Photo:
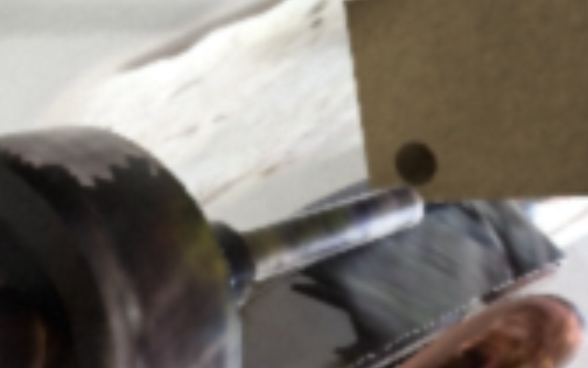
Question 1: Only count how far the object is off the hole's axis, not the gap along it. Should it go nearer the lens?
No

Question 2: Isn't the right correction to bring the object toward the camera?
No

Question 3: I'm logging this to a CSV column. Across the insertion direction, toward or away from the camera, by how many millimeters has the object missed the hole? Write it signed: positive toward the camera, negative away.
5

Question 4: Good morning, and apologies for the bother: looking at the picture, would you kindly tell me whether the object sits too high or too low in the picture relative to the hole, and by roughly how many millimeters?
Too low, by 7 mm

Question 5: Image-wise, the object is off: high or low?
Low

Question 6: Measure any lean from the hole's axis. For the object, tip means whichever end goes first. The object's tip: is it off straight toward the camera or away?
Away, by 5°.

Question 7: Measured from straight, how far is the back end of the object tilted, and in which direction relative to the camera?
5°, toward the camera
